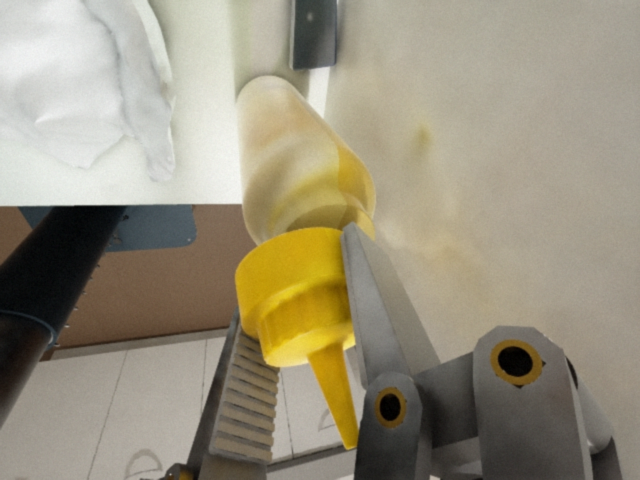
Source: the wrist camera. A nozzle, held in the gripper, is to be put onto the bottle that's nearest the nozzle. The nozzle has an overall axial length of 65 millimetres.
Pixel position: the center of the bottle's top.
(328, 248)
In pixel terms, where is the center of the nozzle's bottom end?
(299, 267)
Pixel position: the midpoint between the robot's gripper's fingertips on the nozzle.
(307, 282)
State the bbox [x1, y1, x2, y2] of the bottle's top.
[277, 204, 376, 283]
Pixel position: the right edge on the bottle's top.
(376, 231)
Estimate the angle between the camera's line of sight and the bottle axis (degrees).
44°
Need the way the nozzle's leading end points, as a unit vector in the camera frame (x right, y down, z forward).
[-0.30, -0.78, 0.56]
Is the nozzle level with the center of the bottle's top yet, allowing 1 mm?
no
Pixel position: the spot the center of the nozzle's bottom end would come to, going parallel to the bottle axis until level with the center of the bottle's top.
(293, 248)
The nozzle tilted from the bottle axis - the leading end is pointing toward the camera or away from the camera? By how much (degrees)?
toward, 15°
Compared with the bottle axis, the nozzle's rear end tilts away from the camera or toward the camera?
away
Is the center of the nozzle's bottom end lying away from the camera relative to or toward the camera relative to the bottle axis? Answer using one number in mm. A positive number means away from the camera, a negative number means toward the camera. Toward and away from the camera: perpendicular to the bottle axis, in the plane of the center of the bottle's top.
-7.3
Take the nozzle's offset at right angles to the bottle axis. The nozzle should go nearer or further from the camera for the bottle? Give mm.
Further, 7.3 mm.
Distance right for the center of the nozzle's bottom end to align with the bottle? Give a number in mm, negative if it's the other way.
+15.6
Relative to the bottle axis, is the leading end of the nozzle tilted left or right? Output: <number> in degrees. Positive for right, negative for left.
0
